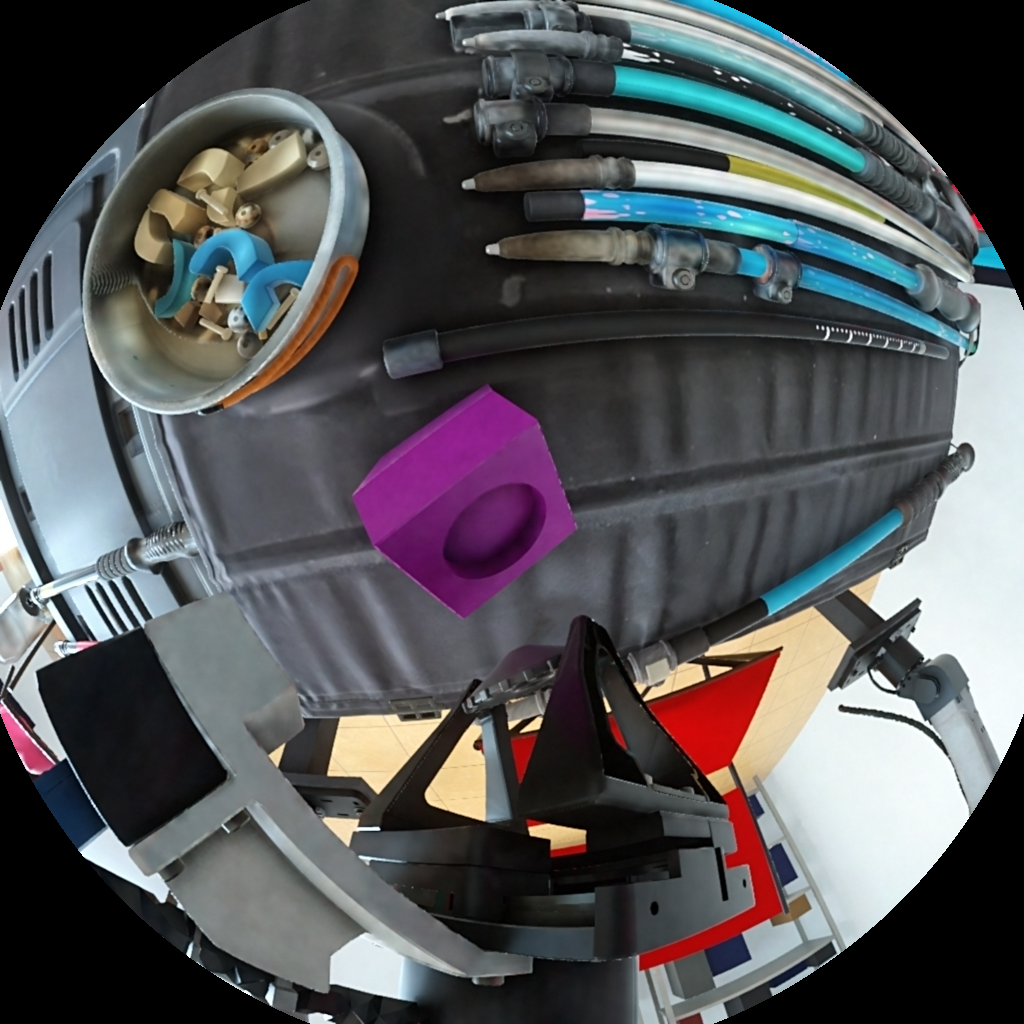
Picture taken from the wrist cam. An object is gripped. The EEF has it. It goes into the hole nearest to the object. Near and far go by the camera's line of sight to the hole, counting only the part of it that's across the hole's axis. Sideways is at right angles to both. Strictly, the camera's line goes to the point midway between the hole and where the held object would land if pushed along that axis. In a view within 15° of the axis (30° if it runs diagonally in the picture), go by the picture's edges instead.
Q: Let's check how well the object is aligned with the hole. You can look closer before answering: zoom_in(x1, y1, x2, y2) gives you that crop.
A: zoom_in(360, 400, 700, 740)
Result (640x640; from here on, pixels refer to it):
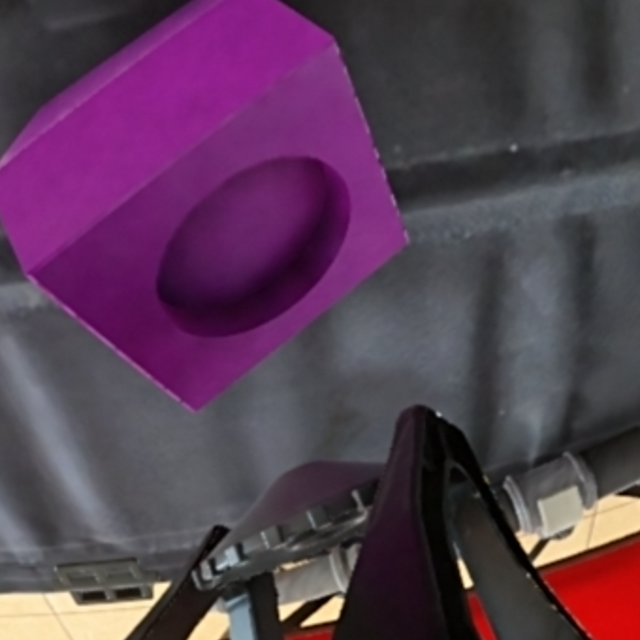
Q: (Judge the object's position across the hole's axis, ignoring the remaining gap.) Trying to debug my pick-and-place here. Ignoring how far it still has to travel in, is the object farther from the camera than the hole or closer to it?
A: Farther
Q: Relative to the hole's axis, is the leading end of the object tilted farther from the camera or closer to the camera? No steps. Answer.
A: closer
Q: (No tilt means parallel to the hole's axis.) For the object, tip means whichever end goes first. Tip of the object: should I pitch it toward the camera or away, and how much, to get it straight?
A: Away, 10°
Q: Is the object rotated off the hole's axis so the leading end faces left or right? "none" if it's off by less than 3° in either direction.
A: right
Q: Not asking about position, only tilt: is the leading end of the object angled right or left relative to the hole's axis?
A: right
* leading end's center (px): (299, 471)
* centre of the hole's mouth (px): (259, 253)
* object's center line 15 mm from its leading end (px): (329, 539)
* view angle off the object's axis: 79°
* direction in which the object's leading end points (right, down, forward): [-0.39, -0.77, 0.51]
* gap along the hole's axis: 31 mm
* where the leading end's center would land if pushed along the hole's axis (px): (223, 368)
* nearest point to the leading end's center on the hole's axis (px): (351, 359)
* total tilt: 16°
